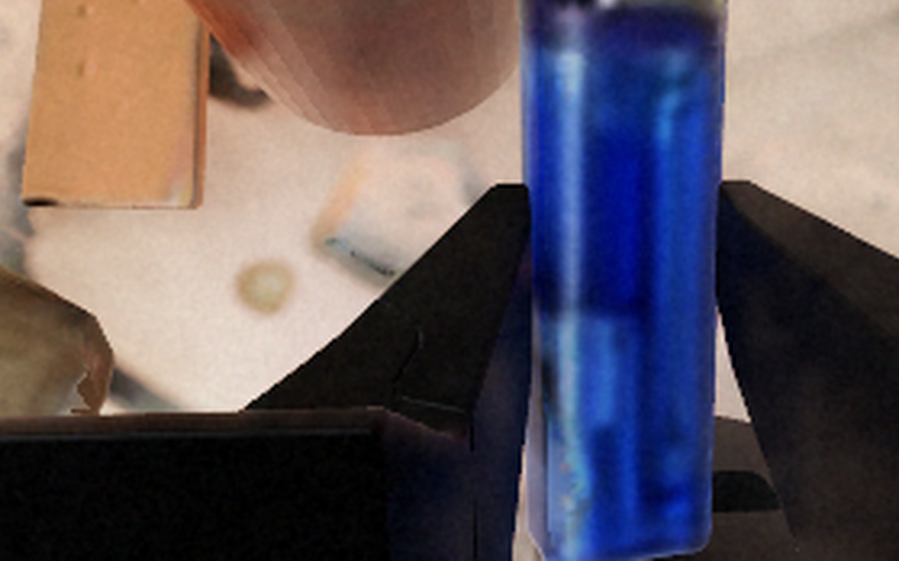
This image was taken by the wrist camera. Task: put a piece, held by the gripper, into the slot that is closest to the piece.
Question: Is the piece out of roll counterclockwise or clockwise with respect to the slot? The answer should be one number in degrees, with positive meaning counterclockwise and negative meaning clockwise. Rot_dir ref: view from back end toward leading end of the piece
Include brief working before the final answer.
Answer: Across its leading end, its midline runs from (533, 559) to (698, 532)
Matched to the slot, that would run from (531, 547) to (703, 543)
So it's rolled about 11° counterclockwise
=> 11
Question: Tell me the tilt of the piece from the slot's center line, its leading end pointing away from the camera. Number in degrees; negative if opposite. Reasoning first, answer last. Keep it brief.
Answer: Leading end at (617, 545)
50 mm back along its center line: (620, 148)
If it were straight, that would be at (616, 144)
The difference has a component of 3.9 px closer to the camera
At about 1.9 px/mm, that's 3.9 / 1.9 = 2.1 mm
Its back end leans asin(2.1 / 50) = 2° that way, so its leading end points farther from the camera
=> 2
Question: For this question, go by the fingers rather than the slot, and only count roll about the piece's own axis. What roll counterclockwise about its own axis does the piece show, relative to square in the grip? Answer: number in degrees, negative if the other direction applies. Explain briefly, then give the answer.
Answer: Across its leading end, its midline runs from (533, 559) to (698, 532)
Square in the fingers, that would run from (531, 547) to (702, 543)
So it's rolled about 11° counterclockwise
=> 11
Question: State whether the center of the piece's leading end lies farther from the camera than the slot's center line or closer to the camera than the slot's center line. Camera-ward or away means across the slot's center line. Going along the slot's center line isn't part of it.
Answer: closer
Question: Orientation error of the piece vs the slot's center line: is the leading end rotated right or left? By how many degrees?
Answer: left, 1°
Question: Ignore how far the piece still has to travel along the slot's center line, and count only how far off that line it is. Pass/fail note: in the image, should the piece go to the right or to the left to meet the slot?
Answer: To the right
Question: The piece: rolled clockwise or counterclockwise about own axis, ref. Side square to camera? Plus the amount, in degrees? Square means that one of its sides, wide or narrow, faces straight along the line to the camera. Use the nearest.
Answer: counterclockwise, 18°
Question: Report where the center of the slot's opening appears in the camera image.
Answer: (694, 491)
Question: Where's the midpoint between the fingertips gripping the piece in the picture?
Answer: (608, 224)
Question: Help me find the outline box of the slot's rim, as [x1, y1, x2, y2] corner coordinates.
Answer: [610, 470, 783, 514]
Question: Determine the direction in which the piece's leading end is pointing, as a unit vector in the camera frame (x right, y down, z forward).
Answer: [0.01, 0.99, 0.15]
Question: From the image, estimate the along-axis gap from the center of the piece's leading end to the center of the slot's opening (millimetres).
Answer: 2.1 mm
